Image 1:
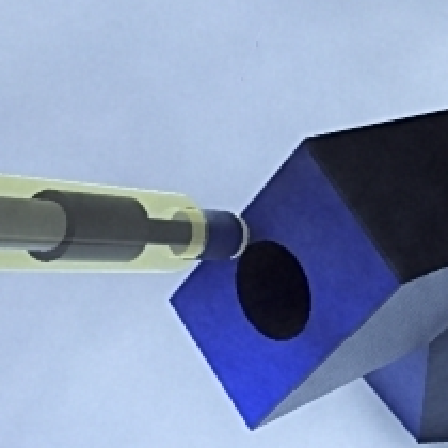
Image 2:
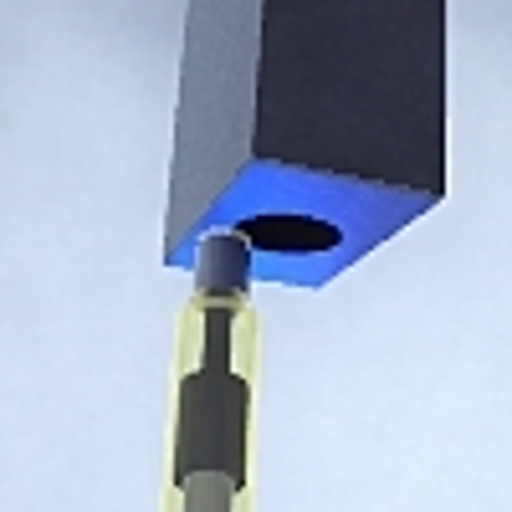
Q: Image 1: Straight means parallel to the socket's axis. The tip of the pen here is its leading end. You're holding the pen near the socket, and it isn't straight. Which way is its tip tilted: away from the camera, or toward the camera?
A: away
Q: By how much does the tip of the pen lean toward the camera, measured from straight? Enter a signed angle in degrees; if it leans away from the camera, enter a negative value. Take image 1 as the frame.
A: -14.5°
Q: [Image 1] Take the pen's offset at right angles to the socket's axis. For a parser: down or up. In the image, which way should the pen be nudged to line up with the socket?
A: down
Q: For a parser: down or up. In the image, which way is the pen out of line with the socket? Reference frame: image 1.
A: up
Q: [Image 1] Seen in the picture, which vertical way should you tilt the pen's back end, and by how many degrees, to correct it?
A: Down, 11.0°
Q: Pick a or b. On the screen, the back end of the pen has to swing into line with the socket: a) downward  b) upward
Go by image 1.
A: a
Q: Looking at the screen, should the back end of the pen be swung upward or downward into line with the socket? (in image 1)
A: downward
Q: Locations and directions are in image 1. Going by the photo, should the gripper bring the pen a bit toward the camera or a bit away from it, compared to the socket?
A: A bit toward the camera, 1.2 mm.
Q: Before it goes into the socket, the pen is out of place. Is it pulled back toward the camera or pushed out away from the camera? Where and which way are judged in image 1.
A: Pushed out
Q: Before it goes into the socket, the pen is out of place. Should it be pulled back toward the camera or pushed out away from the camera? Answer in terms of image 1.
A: Pulled back
